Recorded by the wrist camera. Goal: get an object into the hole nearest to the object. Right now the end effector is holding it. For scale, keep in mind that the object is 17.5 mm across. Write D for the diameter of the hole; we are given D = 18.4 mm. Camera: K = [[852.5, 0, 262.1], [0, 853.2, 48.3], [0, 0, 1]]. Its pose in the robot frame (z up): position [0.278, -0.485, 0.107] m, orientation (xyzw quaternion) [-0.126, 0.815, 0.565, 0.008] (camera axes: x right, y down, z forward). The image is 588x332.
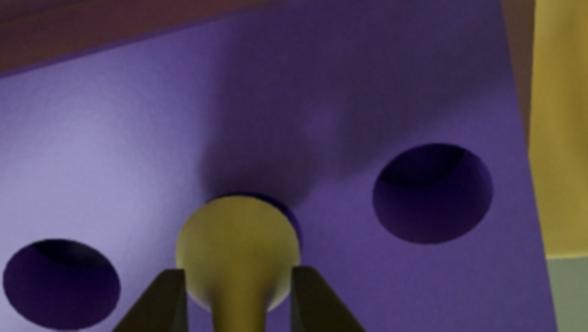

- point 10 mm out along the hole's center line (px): (244, 284)
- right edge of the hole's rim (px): (303, 240)
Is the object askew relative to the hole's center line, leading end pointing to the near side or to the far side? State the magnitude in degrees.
far side, 3°
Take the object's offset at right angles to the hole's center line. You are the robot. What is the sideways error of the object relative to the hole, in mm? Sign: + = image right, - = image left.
-0.9 mm
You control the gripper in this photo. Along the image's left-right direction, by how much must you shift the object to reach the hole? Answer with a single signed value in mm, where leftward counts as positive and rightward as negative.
-0.9 mm
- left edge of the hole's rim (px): (183, 242)
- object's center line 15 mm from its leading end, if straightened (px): (237, 321)
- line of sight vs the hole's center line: 37°
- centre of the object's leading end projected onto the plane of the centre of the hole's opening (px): (237, 211)
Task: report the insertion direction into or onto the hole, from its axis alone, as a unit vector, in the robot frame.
[0.00, 0.71, -0.71]
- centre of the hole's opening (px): (243, 241)
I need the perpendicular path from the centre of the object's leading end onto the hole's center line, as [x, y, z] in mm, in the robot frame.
[-2.3, 3.7, 3.7]
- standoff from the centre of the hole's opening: 8.6 mm
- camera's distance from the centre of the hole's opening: 13.5 cm
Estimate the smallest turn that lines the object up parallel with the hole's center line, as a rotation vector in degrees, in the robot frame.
[-2, -1, -1]
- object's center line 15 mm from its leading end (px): (237, 317)
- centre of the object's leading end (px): (237, 247)
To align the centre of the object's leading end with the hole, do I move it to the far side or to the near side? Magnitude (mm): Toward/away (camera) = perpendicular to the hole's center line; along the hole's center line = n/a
far side, 5.6 mm
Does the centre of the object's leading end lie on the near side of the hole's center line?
yes
